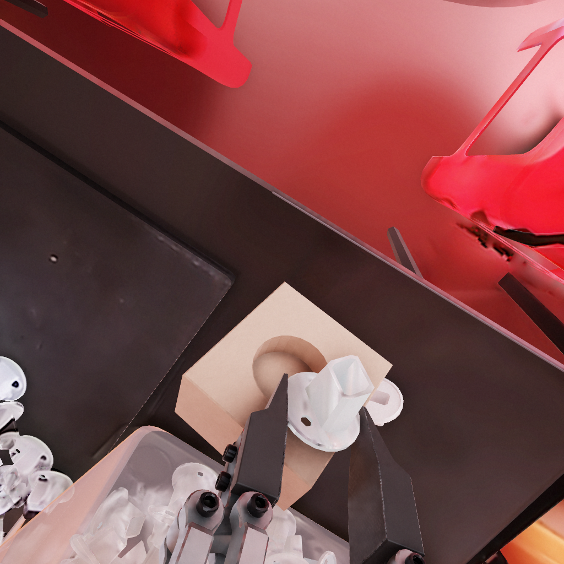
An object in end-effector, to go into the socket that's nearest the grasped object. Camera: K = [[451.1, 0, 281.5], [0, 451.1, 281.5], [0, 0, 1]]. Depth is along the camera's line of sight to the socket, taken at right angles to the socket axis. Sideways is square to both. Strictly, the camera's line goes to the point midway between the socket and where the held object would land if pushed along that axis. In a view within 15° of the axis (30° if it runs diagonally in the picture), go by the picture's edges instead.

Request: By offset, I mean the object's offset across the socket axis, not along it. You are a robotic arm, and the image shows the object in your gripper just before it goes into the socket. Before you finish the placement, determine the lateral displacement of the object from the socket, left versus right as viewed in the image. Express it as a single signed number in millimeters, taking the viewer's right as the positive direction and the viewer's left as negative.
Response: +18 mm
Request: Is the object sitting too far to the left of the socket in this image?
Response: No
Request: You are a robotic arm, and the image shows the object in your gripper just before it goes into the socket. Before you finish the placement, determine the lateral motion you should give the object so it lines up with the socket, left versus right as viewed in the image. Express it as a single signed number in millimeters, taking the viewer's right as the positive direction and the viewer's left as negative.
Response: -18 mm
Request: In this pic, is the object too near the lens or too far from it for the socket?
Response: Too near
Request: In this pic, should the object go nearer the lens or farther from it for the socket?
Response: Farther
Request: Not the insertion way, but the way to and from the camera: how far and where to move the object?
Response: 12 mm farther from the camera
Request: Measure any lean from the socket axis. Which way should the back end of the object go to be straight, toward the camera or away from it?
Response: Toward the camera, by 14.5°.
